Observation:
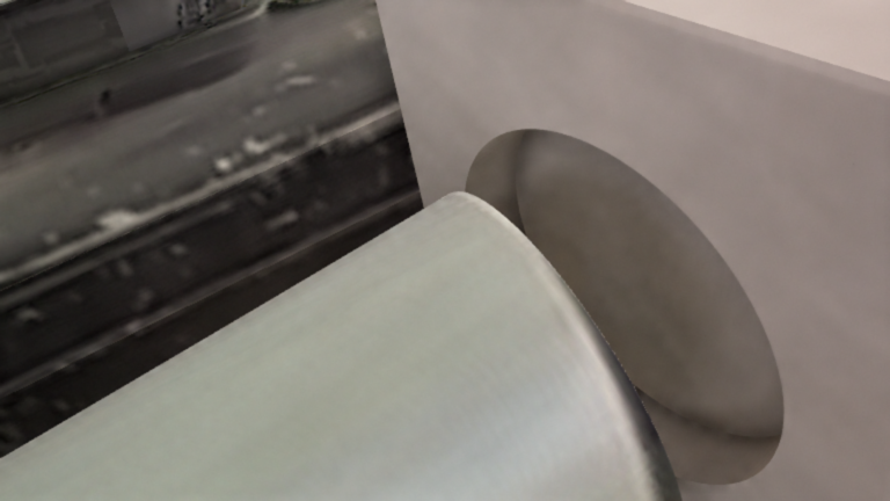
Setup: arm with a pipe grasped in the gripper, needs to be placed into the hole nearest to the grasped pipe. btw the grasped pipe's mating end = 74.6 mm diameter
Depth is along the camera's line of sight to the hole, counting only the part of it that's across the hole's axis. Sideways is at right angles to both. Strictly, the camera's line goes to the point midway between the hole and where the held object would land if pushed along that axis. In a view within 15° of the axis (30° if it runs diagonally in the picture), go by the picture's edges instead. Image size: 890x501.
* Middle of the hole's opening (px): (602, 314)
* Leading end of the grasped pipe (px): (553, 368)
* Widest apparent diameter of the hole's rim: 426 px
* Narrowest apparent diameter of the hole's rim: 214 px
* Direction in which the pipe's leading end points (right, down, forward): [0.83, -0.50, 0.22]
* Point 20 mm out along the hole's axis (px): (523, 378)
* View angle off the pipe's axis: 75.3°
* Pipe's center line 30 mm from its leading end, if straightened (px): (428, 470)
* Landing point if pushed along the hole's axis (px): (596, 333)
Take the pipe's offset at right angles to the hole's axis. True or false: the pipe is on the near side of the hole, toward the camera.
False
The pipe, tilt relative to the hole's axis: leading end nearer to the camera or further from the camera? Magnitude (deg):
Nearer, 10.5°
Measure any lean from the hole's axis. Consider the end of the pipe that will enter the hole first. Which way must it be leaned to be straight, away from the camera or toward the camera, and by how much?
Away from the camera, 10.5°
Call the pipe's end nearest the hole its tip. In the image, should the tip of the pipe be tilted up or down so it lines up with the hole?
up
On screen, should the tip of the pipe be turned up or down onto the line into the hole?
up
